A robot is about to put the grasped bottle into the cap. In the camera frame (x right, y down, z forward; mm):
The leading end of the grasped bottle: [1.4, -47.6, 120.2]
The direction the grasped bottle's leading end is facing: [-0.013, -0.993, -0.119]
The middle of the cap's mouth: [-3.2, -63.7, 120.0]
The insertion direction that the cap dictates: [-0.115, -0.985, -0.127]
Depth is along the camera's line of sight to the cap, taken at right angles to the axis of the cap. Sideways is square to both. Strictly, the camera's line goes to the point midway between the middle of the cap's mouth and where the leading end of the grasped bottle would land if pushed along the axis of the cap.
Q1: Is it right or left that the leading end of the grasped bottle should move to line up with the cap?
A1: left
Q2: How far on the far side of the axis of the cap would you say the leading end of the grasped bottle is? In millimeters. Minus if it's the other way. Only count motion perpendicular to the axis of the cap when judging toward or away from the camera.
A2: -1.8
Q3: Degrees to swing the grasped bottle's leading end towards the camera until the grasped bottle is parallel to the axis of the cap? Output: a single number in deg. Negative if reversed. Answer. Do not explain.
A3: 1
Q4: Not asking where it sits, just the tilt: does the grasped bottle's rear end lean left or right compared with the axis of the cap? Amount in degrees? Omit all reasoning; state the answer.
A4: left, 6°
